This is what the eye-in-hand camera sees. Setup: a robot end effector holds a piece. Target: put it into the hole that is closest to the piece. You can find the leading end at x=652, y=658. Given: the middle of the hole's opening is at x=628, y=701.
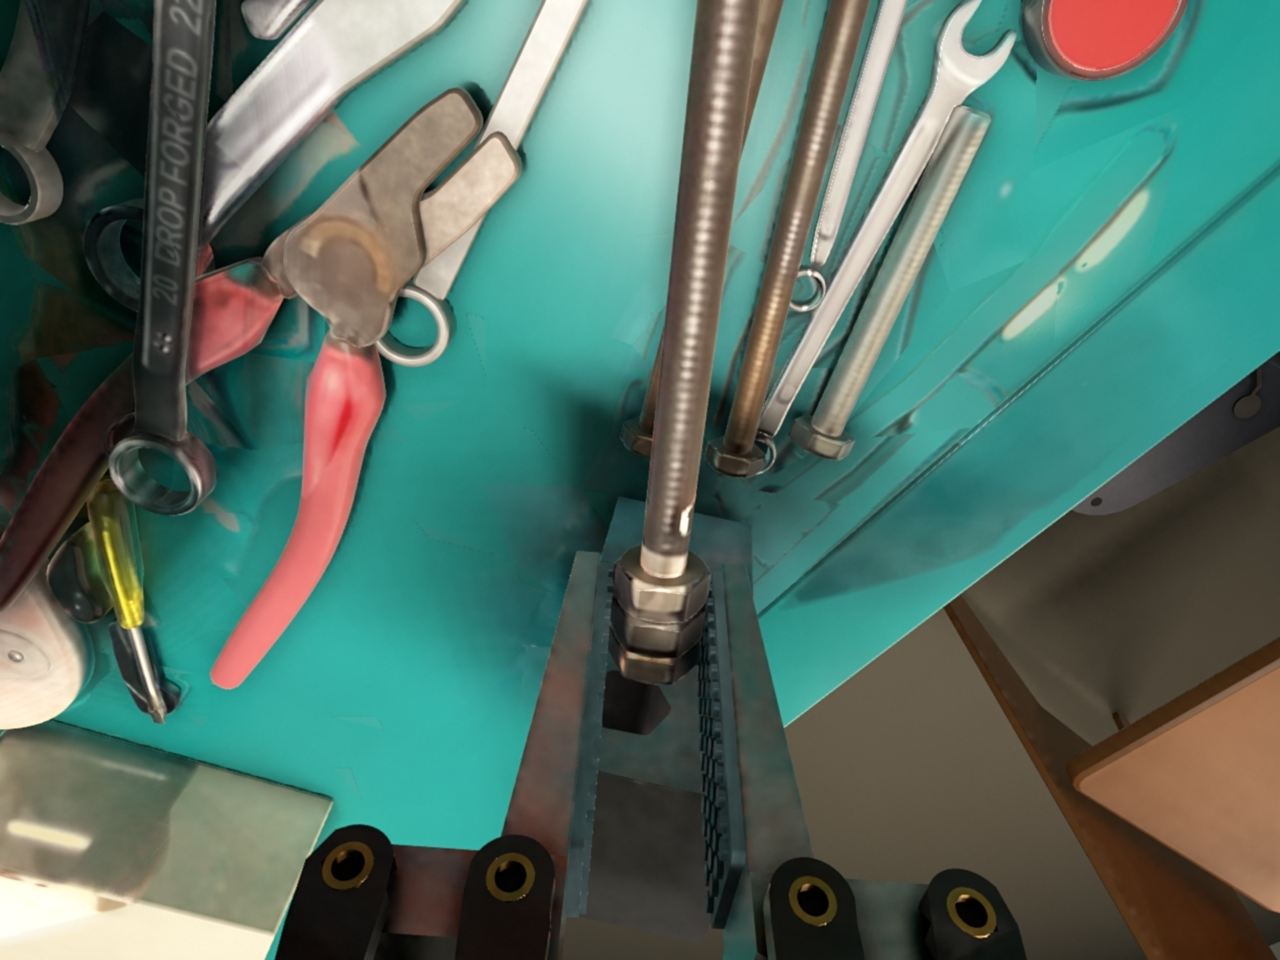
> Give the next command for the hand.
Swing the piece's back end 6° to the right and 3° nearer to the camera, pivoting on its leading end. Shift the piece 3 mm to the left and 10 mm further from the camera. Then push it straight in.

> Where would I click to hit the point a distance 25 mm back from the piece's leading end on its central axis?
x=664, y=555

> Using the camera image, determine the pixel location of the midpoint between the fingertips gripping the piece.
x=656, y=611

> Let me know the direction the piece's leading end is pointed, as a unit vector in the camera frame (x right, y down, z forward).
[-0.09, 0.89, 0.44]

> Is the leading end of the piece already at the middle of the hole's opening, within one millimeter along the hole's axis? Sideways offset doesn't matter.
no

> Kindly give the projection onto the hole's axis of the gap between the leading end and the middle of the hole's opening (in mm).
24

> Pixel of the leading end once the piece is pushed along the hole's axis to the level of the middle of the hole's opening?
x=632, y=738

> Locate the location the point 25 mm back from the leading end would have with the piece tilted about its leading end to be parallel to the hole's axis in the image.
x=675, y=561
